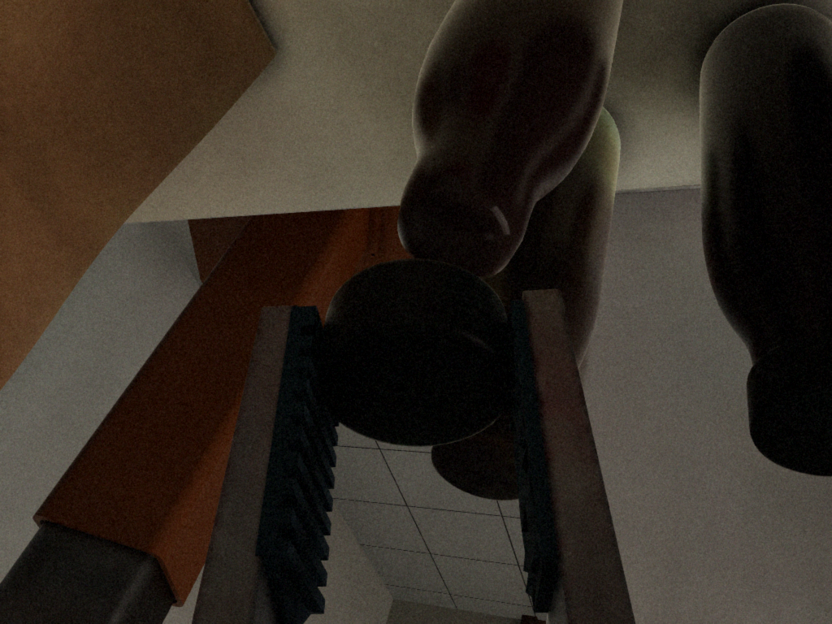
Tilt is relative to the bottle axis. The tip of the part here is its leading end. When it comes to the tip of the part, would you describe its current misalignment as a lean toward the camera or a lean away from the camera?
Away

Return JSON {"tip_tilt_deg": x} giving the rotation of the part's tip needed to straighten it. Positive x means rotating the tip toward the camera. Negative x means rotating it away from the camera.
{"tip_tilt_deg": 3.9}

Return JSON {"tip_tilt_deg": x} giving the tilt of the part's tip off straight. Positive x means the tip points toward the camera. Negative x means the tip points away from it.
{"tip_tilt_deg": -3.9}

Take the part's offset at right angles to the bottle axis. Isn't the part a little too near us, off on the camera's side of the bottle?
Yes

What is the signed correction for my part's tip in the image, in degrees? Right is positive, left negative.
13.3°

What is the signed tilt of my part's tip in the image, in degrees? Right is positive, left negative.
-13.3°

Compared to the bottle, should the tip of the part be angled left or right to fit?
Right.
